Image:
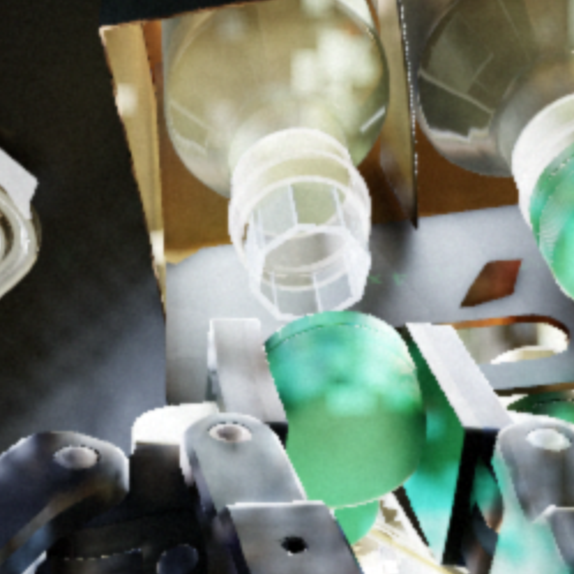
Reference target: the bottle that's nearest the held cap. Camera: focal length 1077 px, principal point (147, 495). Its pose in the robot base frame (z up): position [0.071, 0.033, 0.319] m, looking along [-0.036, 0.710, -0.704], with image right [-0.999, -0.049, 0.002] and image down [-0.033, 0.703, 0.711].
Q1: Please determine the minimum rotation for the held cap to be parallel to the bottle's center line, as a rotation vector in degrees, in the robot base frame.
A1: [1, 0, 0]
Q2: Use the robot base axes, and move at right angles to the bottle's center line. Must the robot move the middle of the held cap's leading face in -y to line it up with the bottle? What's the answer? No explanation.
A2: yes
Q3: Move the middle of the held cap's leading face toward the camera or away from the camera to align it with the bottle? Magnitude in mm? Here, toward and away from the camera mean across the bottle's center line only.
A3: toward, 2 mm
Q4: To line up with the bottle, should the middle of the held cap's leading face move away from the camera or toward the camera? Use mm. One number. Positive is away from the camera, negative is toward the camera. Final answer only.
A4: -2
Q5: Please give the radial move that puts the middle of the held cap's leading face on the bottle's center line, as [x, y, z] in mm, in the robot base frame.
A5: [0.6, -2.3, 0.0]
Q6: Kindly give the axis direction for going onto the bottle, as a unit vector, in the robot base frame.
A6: [0.00, 0.00, -1.00]
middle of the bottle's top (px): (310, 275)
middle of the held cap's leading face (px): (328, 374)
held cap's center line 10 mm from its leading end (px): (336, 417)
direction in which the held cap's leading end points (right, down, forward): [0.00, -0.72, 0.69]
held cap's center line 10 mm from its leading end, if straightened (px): (336, 417)
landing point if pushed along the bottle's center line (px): (311, 286)
